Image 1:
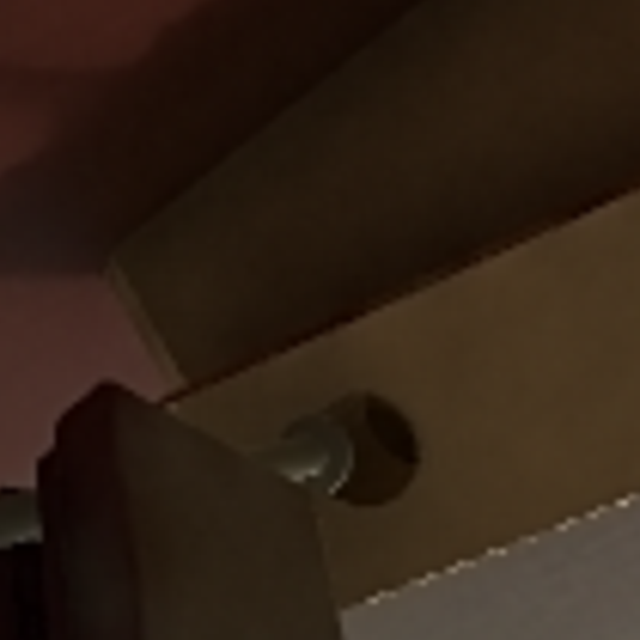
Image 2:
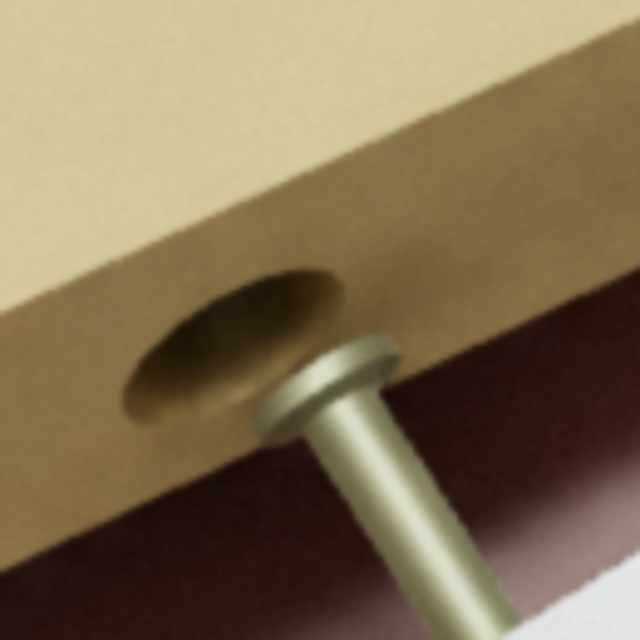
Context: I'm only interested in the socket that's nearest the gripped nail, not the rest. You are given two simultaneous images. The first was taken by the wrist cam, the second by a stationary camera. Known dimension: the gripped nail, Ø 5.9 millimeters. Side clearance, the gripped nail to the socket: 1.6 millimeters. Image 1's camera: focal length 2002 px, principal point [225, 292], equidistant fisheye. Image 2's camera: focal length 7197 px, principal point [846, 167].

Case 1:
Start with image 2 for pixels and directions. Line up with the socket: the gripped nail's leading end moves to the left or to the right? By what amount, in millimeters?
2.0 mm left

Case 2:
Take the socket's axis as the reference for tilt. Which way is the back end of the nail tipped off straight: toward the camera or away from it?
The back end is tipped away from the camera.

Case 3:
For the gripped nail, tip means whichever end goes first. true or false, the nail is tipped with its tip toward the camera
true

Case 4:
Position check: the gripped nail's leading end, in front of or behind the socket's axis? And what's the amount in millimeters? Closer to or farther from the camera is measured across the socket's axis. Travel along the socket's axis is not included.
1.9 mm behind
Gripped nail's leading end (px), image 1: [318, 453]
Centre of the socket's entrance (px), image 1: [361, 450]
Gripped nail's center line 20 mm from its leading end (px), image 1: [174, 484]
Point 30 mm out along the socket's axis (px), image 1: [198, 568]
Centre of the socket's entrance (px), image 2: [233, 348]
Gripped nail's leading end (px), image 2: [318, 380]
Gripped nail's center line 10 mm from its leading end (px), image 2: [466, 611]
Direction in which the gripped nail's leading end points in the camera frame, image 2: [-0.54, -0.82, 0.18]
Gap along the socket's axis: 2.0 mm
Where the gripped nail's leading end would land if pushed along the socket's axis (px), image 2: [291, 336]
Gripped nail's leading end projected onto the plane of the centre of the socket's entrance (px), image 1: [328, 446]
